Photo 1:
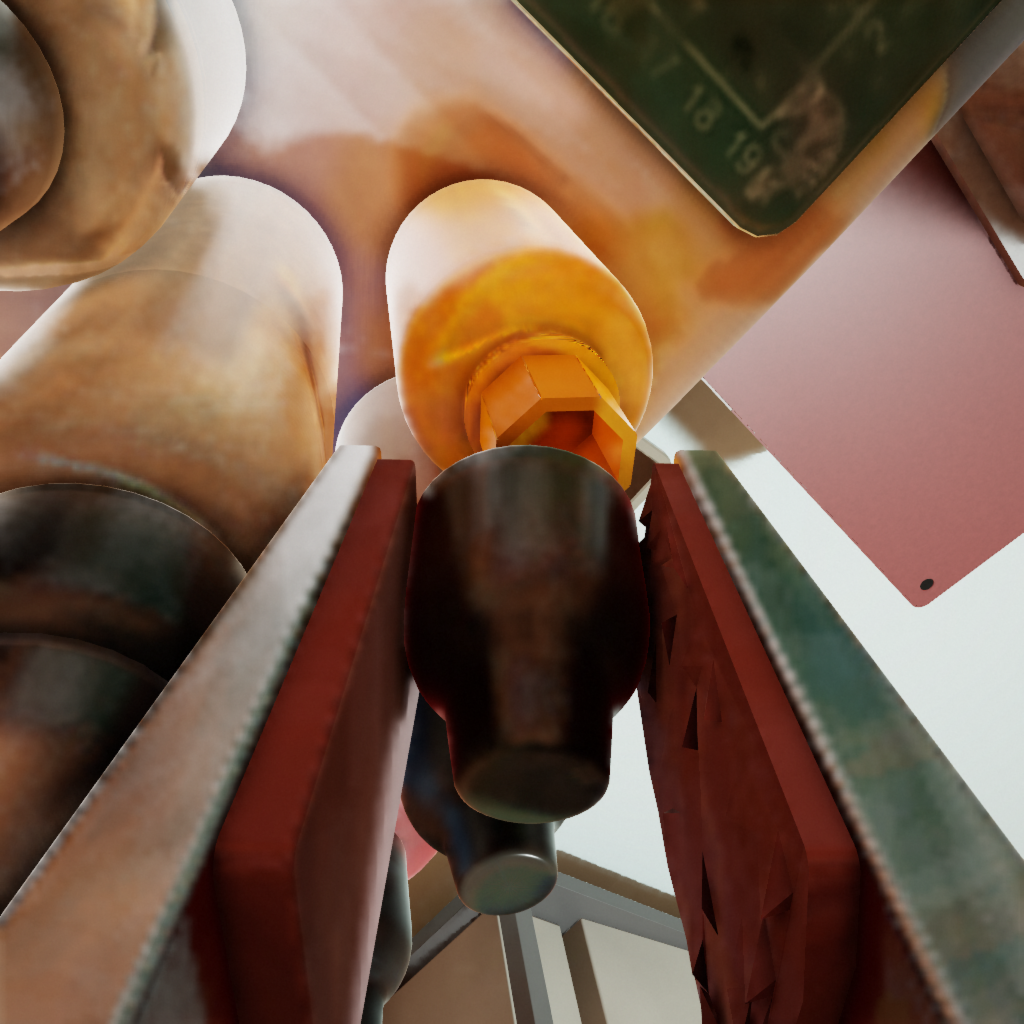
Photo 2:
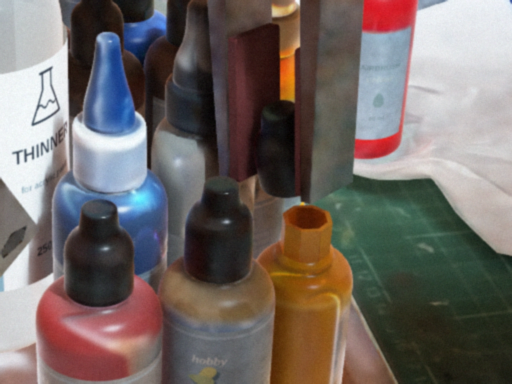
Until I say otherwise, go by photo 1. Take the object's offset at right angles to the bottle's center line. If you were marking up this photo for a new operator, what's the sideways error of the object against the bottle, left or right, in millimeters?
Left, 6 mm

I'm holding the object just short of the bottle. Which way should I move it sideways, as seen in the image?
Right.

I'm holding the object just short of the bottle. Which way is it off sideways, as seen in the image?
Left.

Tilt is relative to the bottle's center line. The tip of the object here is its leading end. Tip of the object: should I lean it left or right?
Left.

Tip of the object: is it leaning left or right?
Right.

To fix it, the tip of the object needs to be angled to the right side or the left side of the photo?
It needs to be angled to the left side.

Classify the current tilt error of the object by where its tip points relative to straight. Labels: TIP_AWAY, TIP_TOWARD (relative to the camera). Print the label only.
TIP_TOWARD

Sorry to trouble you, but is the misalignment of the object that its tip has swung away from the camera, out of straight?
No

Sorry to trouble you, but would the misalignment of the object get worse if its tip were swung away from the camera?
No
